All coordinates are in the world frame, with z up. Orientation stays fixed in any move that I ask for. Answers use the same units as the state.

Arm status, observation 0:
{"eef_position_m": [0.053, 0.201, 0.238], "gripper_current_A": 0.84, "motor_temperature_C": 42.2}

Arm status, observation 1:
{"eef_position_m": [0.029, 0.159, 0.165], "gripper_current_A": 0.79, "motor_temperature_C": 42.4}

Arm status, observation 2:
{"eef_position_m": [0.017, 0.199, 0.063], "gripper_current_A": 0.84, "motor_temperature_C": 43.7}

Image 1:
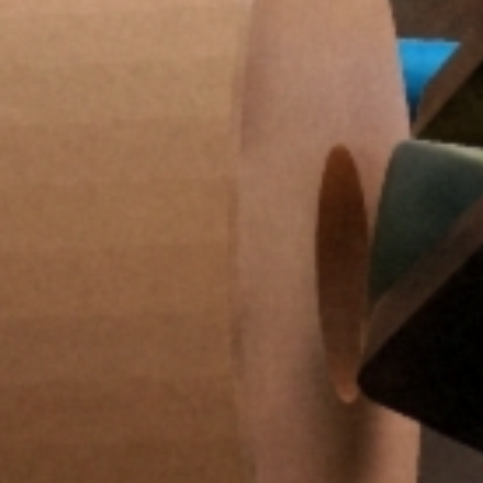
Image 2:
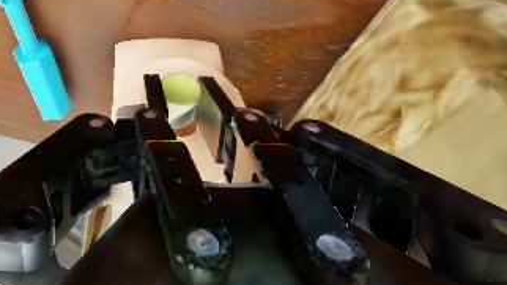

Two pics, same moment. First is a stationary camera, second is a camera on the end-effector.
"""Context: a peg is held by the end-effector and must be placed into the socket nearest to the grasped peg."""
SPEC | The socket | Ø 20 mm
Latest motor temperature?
43.7 C
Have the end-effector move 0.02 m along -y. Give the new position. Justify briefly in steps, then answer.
Now at [0.017, 0.199, 0.063]
Move by [0.000, -0.020, 0.000]
x: 0.017 + 0.000 = 0.017
y: 0.199 - 0.020 = 0.179
z: 0.063 + 0.000 = 0.063
Answer: [0.017, 0.179, 0.063]
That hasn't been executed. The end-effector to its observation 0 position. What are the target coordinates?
[0.053, 0.201, 0.238]
